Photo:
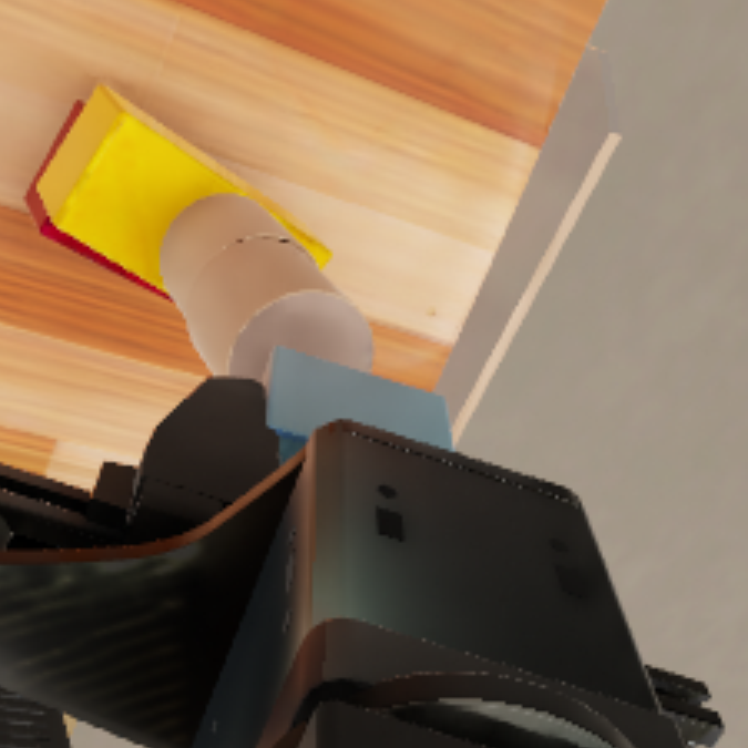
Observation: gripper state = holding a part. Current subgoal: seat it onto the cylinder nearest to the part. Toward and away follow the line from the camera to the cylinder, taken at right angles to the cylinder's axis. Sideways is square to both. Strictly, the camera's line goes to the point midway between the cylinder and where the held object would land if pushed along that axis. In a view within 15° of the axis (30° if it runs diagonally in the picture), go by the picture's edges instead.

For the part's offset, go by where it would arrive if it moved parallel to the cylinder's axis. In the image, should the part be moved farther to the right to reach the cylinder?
Yes
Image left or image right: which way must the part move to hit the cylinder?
Image right
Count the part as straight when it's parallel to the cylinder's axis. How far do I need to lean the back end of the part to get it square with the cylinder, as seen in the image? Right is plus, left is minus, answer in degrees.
16.7°
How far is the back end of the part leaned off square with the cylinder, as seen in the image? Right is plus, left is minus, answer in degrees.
-16.7°
